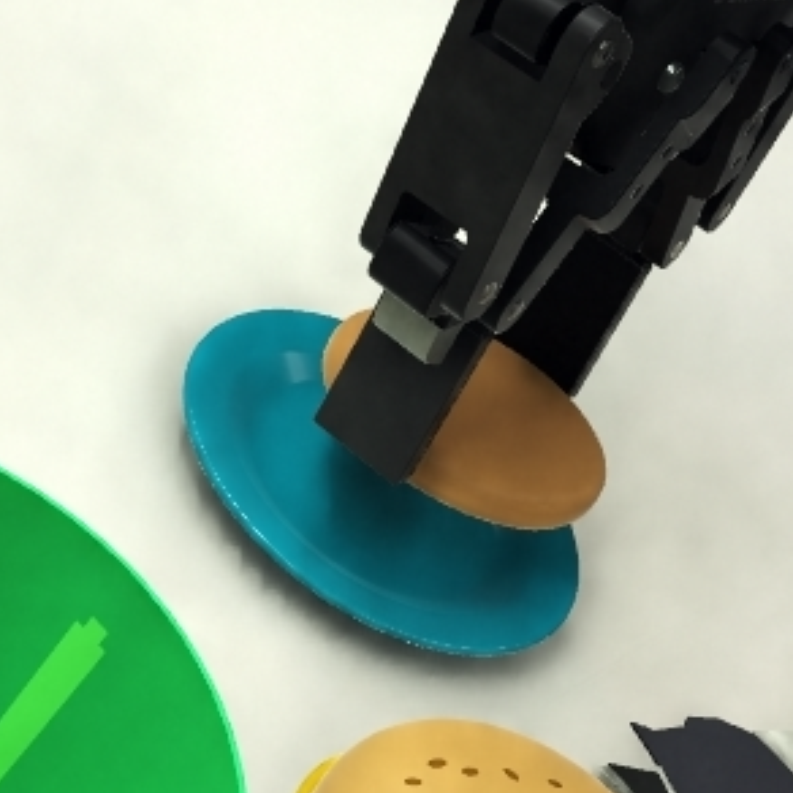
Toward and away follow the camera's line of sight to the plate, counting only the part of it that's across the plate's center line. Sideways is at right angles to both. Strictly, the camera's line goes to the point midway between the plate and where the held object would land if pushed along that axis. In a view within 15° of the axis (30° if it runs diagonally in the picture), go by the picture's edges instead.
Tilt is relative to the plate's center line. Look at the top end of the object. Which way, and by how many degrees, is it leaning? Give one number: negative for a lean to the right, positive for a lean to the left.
+5°

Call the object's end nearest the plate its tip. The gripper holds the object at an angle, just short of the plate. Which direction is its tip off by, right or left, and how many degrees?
Right, 5 degrees

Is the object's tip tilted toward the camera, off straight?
Yes.

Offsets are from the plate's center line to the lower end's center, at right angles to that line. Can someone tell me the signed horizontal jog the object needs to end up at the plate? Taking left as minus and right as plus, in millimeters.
-6.3 mm

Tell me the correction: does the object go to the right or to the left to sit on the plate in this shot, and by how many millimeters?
To the left, 6.3 millimeters

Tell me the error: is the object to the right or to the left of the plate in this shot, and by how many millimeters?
To the right, 6.3 millimeters
